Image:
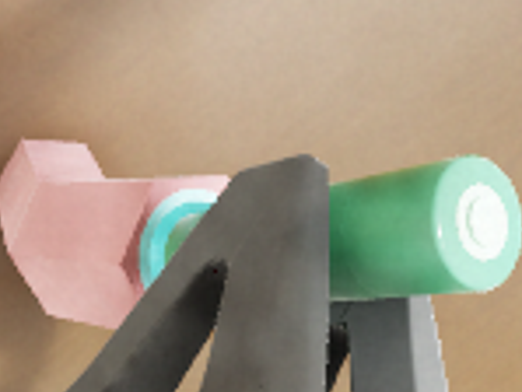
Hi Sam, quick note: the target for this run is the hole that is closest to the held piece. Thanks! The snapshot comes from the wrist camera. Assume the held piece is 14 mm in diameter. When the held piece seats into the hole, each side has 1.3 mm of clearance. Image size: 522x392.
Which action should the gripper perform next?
Tilt the held piece's rear end 8° toward the bottom of the picture, pivoting on its leading end. Shift the held piece 2.5 mm away from the viewer. Then push it straight in.
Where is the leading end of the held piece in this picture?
(202, 261)
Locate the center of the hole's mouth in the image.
(196, 256)
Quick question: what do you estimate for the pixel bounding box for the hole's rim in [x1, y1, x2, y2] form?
[149, 201, 239, 311]
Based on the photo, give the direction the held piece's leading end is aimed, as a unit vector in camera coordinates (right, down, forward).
[-0.57, 0.05, 0.82]
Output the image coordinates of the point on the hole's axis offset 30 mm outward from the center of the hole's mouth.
(335, 268)
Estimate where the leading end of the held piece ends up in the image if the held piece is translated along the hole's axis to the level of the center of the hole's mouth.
(182, 259)
